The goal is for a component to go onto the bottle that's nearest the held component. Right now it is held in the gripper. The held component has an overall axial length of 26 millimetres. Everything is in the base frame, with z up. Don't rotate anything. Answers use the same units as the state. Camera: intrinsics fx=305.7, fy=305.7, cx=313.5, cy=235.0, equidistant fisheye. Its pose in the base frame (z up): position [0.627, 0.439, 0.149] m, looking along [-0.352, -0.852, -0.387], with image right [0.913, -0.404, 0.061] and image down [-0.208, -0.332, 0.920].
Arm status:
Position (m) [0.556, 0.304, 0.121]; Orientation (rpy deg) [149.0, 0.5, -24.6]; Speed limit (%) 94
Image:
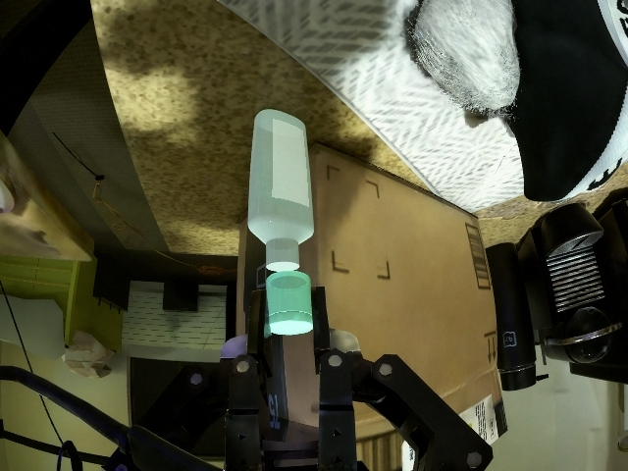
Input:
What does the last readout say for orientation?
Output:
[149.0, 0.5, -24.6]

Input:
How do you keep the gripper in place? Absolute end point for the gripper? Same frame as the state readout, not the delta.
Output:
[0.556, 0.304, 0.121]
